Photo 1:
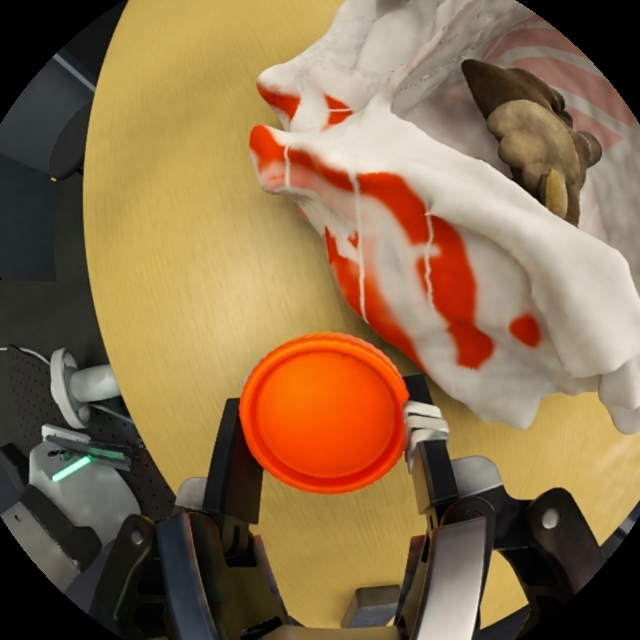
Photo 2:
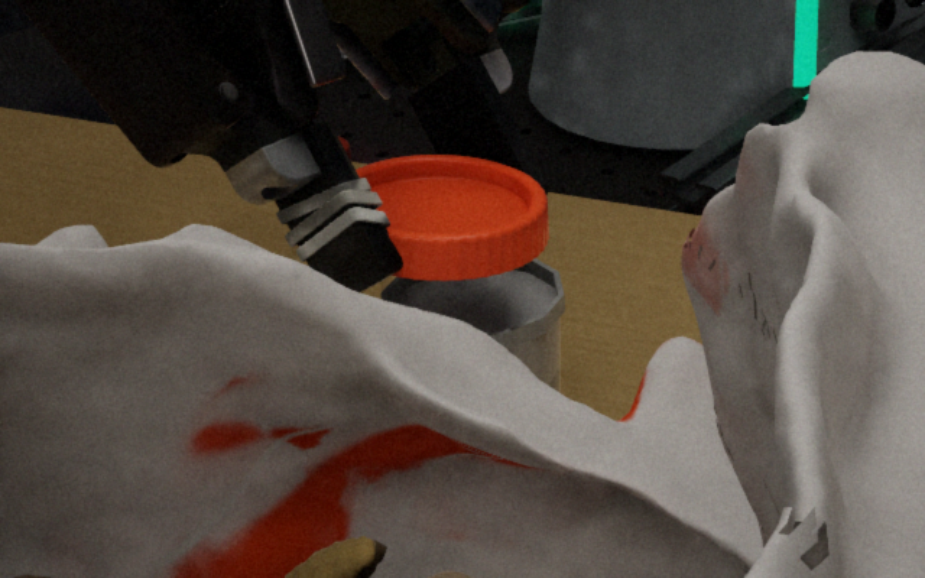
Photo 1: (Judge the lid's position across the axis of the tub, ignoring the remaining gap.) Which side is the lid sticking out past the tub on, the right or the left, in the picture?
right
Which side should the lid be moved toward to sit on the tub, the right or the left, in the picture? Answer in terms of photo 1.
left
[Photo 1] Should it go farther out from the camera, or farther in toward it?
Farther out from the camera, 8.0 mm.
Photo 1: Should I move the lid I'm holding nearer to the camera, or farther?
I should move it farther.
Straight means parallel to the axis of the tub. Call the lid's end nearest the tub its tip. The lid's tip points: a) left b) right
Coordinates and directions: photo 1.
b
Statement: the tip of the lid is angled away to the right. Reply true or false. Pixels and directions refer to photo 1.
true
